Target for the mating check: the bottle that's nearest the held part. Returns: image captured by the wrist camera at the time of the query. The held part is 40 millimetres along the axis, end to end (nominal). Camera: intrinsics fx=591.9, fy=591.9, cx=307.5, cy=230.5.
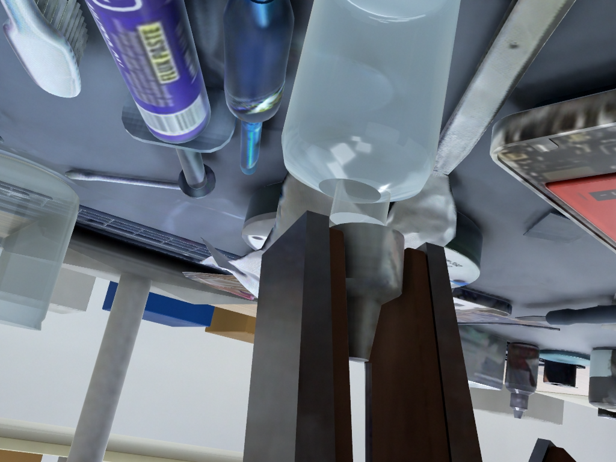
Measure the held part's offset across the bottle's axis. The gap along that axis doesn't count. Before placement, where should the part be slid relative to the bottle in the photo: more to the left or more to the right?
It should be slid more to the left.

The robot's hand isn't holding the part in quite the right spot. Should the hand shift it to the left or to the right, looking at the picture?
It should shift it to the left.

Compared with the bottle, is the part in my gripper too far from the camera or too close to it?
It's too close to the camera.

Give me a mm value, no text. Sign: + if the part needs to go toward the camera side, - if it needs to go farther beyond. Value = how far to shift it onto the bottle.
-4

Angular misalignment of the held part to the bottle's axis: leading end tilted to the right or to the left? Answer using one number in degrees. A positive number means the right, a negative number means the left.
-5

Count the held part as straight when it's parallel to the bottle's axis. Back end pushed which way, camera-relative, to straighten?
Away from the camera.

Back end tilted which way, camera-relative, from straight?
Toward the camera.
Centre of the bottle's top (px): (357, 222)
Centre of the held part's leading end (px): (364, 237)
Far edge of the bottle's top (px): (356, 231)
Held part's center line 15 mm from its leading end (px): (357, 328)
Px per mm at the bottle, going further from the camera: 1.8
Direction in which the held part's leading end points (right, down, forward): [0.11, -0.93, 0.35]
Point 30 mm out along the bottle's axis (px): (325, 402)
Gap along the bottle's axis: 3 mm
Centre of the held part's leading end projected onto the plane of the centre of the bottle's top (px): (368, 217)
